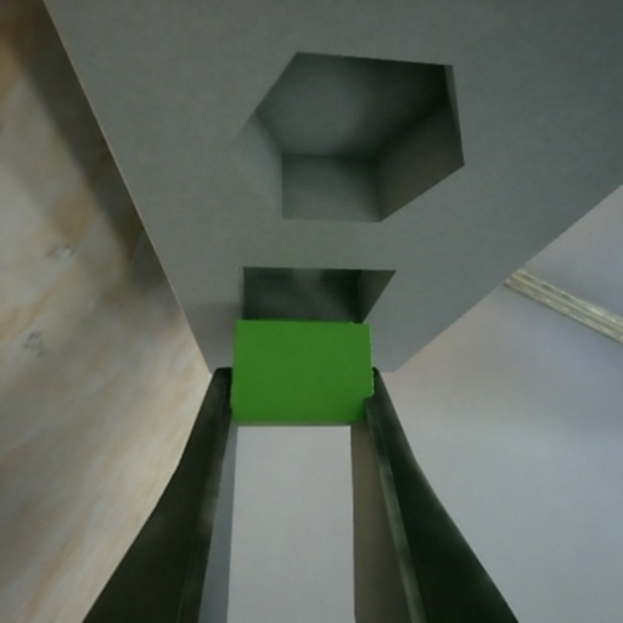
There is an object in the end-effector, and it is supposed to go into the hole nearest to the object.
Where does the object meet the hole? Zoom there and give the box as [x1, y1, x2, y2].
[80, 170, 390, 480]
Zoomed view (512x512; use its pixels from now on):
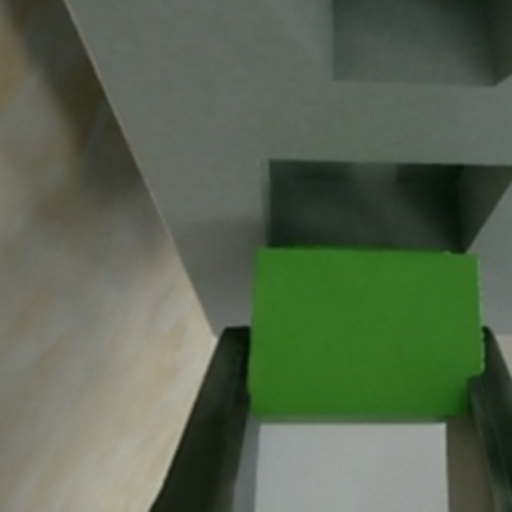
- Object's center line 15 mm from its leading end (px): (358, 362)
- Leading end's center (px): (359, 268)
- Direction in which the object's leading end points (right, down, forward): [0.00, -0.95, 0.30]
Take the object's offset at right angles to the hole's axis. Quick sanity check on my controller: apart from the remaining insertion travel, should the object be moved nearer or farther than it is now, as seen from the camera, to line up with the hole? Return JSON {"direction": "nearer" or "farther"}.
{"direction": "nearer"}
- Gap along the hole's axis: 3.4 mm
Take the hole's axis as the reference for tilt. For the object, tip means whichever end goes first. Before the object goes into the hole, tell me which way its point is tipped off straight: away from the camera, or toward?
Toward
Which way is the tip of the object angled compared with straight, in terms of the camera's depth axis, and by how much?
Toward the camera, 4.8°
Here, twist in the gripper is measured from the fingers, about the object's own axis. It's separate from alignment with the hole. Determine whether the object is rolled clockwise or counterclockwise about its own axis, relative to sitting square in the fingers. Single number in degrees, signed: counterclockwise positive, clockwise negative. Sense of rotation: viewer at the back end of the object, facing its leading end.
-1.5
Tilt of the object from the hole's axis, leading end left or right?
Right
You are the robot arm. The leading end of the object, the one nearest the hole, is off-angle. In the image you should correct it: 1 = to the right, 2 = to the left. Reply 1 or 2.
2
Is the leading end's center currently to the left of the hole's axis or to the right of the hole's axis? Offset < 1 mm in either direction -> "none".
Left
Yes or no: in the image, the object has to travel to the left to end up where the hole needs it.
No
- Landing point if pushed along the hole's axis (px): (358, 249)
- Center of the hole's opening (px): (378, 216)
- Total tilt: 5.2°
